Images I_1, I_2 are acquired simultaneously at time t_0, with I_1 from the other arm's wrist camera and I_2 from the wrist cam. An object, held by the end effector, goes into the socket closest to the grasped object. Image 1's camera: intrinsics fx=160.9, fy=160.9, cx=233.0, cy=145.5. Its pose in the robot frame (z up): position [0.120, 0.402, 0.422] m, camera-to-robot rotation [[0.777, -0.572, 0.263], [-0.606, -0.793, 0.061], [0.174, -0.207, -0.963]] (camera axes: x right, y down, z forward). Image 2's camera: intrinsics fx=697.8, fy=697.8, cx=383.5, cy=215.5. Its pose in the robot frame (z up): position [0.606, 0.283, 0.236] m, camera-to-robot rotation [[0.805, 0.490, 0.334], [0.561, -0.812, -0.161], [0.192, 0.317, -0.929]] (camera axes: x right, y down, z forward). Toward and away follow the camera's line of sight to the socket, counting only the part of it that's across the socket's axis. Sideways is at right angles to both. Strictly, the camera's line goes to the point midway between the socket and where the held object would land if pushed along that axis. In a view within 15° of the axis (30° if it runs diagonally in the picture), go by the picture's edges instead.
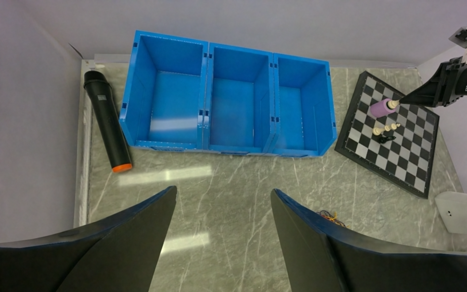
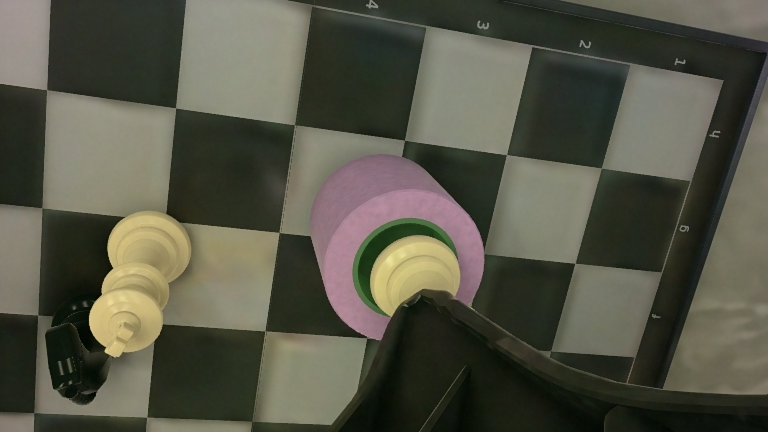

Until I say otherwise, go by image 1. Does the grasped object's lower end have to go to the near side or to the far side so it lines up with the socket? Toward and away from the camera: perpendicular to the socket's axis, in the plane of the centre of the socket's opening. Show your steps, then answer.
Image 1: leading end at [390, 104], socket at [390, 105]
Image 2: leading end at [413, 275], socket at [406, 269]
Let g be the gap along the axis, d the offset away from image 1's camera, and s the offset downward in image 1
s ≈ -0.4 mm
In image 1 it looks 2.2 mm out along the axis: 0.85 g + 0.52 d = 2.2
In image 2 it looks 2.5 mm out along the axis: 0.45 g + 0.88 d + 0.18 s = 2.5
Solving: g = 1.2 mm, d = 2.3 mm
Answer: near side

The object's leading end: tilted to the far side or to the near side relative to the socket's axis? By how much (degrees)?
3° to the near side

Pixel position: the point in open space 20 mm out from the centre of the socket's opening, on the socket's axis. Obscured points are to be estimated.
[397, 102]

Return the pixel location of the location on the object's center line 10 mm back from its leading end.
[394, 103]

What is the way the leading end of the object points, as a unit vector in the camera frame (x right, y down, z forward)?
[-0.22, 0.22, 0.95]

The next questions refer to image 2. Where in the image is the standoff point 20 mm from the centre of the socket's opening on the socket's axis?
[423, 300]

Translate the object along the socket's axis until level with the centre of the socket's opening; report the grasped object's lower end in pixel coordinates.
[412, 273]

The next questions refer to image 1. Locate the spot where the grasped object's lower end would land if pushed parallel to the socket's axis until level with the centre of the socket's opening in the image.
[390, 105]
